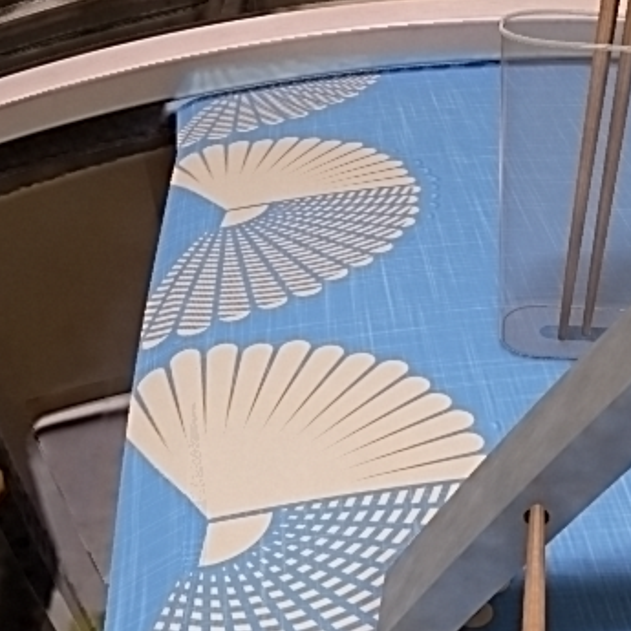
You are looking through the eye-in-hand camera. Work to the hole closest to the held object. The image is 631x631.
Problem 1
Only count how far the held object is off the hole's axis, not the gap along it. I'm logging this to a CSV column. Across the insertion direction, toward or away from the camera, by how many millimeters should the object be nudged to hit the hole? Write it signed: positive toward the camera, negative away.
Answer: -3.7
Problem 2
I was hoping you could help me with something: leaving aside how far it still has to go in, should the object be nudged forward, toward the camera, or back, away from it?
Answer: back
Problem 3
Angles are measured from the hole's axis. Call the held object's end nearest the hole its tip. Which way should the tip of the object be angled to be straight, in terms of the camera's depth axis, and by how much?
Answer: Toward the camera, 5°
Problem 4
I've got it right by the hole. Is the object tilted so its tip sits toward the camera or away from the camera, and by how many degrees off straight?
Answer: Tip away from the camera, 5°
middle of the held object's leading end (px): [537, 507]
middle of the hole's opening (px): [536, 517]
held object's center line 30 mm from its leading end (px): [534, 585]
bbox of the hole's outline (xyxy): [523, 507, 549, 526]
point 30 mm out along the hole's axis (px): [534, 601]
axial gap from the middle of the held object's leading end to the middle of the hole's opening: 0.3 mm
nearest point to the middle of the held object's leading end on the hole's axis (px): [536, 517]
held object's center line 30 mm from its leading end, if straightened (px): [534, 592]
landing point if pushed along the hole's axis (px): [537, 507]
